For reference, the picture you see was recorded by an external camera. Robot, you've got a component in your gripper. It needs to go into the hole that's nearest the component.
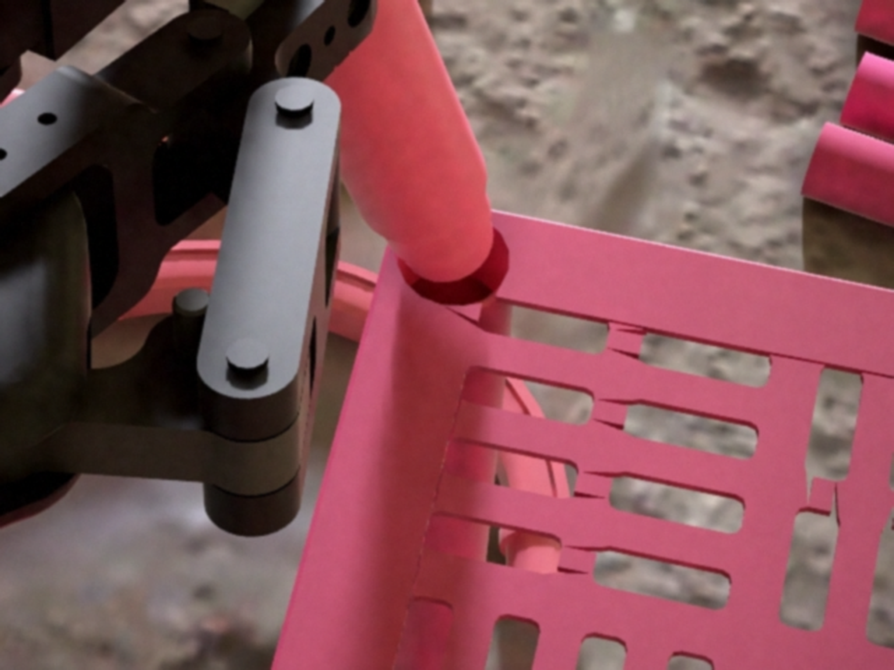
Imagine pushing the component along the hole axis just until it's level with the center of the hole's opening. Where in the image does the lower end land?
(445, 254)
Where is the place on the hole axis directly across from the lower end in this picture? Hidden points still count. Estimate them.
(454, 243)
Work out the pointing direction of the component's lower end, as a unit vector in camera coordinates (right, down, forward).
[0.20, 0.38, 0.90]
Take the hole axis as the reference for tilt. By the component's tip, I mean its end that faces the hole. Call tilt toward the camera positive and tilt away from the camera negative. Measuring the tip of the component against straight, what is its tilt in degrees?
-8.6°
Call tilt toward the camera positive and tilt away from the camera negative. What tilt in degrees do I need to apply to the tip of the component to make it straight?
+8.6°
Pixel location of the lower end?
(446, 238)
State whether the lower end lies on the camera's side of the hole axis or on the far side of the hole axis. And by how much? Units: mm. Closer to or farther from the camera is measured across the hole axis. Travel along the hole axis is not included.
Far side, 0.9 mm
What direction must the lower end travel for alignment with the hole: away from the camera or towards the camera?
Towards
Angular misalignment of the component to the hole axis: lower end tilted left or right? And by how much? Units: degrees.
Right, 12.9°
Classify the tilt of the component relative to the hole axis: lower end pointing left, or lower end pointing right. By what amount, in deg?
Right, 12.9°
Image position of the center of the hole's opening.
(453, 258)
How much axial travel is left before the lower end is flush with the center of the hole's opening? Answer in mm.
5.5 mm
